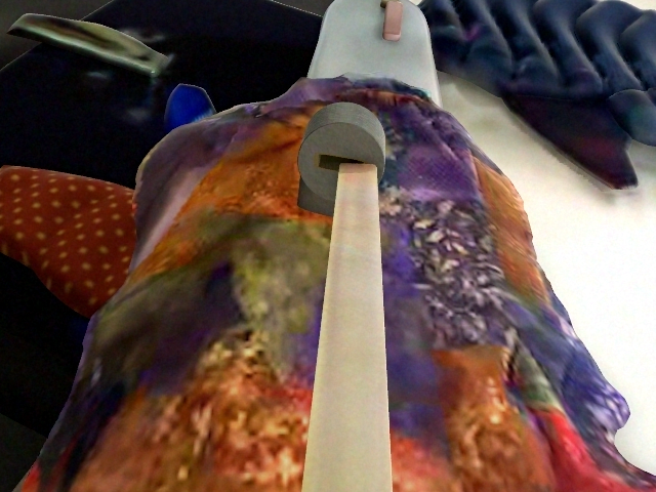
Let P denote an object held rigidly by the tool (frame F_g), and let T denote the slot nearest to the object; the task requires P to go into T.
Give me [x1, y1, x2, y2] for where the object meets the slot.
[300, 110, 440, 250]
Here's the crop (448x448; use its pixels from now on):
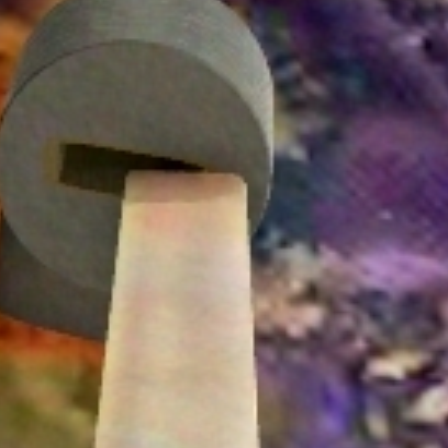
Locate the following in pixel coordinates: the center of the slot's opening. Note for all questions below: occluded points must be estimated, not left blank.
x=130, y=174
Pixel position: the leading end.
x=186, y=177
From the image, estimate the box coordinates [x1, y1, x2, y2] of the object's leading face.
[129, 168, 243, 187]
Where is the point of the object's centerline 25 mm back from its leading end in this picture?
x=184, y=228
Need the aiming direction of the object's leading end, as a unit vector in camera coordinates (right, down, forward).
[0.06, -0.46, 0.88]
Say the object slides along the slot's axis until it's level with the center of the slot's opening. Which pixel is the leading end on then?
x=186, y=175
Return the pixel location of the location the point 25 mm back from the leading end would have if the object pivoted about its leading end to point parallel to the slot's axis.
x=179, y=242
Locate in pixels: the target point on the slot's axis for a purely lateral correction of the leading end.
x=129, y=177
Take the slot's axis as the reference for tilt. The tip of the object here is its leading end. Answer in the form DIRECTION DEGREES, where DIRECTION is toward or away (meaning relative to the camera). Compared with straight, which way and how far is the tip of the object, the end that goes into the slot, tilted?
away 6
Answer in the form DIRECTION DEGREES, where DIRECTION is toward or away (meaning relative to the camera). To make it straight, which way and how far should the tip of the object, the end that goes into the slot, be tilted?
toward 6
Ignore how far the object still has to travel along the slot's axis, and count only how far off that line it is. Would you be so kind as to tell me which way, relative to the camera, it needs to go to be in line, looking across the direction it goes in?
Away from the camera
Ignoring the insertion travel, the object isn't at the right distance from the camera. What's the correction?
Move it farther from the camera.
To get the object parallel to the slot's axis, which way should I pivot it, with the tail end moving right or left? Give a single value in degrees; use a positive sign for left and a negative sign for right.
1
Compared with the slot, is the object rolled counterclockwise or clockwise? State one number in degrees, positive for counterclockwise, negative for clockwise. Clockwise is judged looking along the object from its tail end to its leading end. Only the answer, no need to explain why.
7
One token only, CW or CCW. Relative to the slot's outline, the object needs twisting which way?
CW
